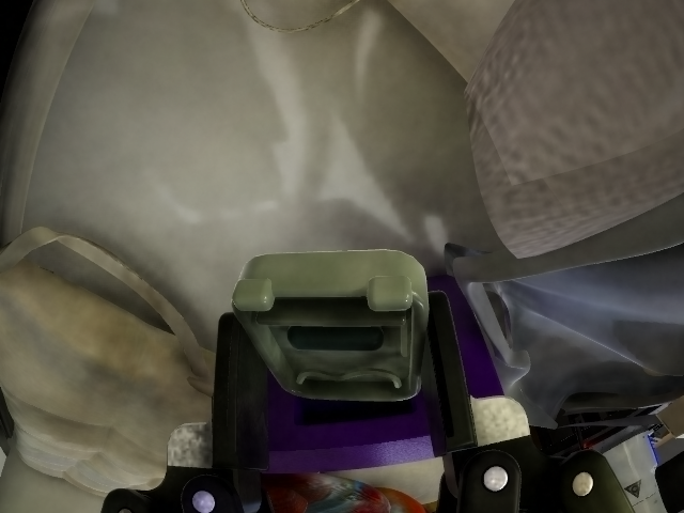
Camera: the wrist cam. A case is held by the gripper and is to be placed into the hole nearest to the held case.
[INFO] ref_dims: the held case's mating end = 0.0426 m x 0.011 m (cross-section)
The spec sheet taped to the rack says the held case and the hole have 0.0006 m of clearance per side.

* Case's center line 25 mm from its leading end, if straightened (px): [344, 343]
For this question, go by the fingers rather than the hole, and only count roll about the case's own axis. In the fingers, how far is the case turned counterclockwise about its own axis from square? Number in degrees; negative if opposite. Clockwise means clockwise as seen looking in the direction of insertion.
-9
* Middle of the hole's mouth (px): [353, 405]
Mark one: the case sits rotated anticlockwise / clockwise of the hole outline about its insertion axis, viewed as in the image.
clockwise
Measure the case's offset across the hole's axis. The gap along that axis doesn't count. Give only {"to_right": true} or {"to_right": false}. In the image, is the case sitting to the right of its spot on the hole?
{"to_right": true}
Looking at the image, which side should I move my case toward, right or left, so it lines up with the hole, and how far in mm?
Left, 1.6 mm
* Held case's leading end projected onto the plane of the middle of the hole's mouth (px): [358, 405]
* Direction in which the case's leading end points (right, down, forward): [0.13, 0.71, 0.69]
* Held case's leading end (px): [354, 386]
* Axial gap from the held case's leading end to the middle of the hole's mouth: 1.43 cm
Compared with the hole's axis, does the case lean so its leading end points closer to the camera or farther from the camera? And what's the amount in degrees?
4 degrees farther
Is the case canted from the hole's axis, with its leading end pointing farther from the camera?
Yes
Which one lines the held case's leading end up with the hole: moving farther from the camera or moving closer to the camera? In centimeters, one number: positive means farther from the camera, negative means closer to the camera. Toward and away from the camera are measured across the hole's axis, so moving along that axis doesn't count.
0.04
